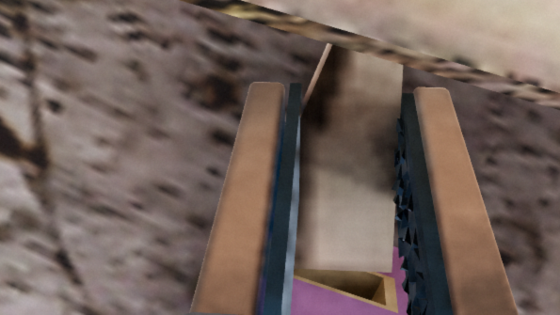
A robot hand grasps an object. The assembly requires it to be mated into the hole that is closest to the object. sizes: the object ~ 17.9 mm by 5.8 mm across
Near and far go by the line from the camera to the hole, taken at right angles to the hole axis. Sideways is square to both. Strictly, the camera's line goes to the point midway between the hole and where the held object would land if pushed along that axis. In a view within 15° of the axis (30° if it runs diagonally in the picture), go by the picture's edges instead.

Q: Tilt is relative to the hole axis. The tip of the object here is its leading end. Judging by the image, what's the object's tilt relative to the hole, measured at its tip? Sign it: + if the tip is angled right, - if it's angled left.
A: 19.8°
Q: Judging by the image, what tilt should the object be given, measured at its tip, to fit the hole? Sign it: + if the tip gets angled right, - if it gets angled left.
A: -19.8°
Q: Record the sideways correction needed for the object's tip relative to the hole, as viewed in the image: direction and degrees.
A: Left, 19.8°
